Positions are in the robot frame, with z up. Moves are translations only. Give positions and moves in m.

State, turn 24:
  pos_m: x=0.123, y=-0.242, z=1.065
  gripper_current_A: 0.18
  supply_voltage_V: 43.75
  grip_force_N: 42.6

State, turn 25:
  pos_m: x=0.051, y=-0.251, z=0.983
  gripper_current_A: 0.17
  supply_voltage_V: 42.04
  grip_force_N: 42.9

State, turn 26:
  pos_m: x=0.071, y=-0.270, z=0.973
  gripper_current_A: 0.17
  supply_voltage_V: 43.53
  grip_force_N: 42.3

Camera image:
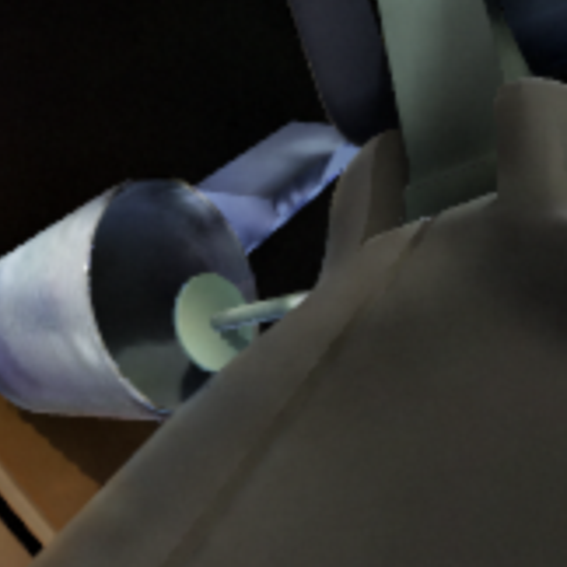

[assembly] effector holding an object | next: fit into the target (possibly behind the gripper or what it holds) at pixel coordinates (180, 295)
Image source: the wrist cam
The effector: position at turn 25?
x=0.051, y=-0.251, z=0.983
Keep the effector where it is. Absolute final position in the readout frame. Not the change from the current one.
x=0.071, y=-0.270, z=0.973
